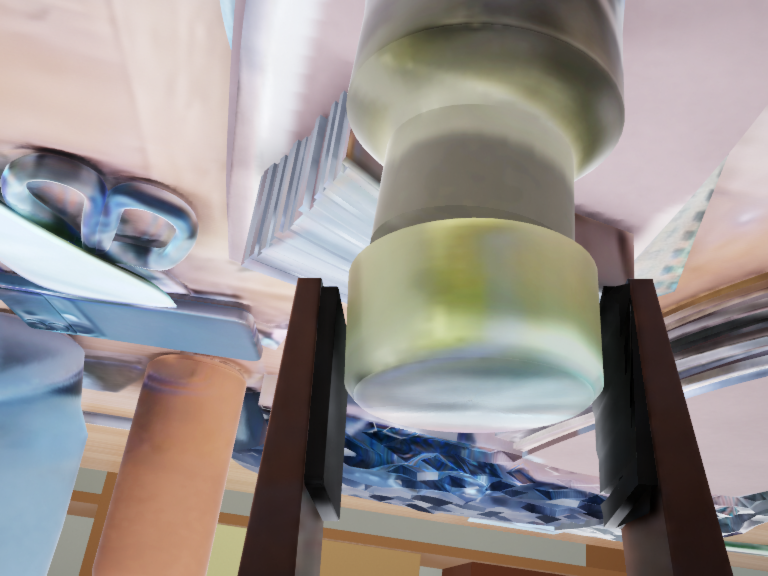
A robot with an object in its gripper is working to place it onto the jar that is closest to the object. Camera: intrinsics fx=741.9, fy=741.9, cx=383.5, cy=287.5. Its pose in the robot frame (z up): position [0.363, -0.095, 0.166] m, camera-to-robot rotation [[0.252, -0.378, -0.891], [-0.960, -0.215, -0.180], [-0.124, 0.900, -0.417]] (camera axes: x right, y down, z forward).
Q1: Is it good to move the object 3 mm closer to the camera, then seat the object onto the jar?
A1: No. Swing the object's back end 5° left, pivoting on its leading end. Then make that move, and slide it straight on.

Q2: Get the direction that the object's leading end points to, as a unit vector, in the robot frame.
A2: [-0.04, 0.08, -1.00]

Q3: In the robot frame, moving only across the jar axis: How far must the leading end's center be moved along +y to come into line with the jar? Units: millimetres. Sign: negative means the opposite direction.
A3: 1

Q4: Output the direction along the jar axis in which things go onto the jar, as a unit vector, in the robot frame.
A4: [0.00, 0.00, -1.00]

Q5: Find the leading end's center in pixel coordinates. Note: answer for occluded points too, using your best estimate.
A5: (471, 284)

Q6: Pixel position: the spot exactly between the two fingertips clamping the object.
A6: (469, 318)

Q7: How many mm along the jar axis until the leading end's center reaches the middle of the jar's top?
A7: 4 mm

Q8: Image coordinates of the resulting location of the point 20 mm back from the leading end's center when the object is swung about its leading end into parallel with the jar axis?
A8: (462, 384)

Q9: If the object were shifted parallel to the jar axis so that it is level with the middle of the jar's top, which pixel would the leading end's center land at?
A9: (472, 265)

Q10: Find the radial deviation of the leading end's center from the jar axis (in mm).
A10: 3 mm
